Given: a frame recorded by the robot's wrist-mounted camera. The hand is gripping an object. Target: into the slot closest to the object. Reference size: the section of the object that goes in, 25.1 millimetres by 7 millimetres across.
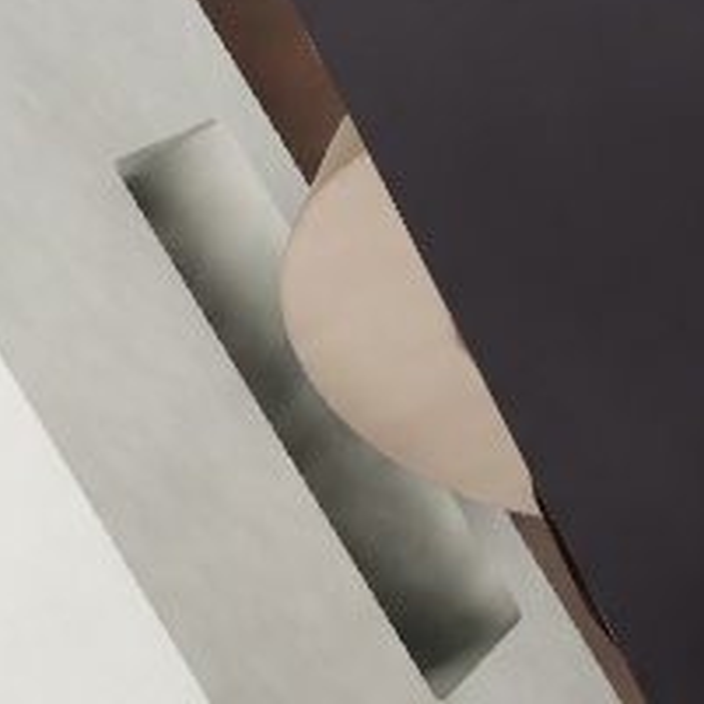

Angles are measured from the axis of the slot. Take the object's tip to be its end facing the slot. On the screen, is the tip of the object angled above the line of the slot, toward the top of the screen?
Yes

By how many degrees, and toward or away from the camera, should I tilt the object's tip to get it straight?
9 degrees, toward the camera.

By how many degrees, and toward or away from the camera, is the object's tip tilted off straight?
9 degrees, away from the camera.

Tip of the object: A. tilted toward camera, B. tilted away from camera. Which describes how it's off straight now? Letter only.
B

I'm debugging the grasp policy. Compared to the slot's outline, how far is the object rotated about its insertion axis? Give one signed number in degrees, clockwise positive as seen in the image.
-27°

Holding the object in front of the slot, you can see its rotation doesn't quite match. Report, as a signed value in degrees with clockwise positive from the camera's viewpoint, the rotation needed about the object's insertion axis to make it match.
+27 degrees

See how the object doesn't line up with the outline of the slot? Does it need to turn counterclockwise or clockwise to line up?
clockwise

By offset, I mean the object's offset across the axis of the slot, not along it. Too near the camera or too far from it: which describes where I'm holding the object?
Too far from it.

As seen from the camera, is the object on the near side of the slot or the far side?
far
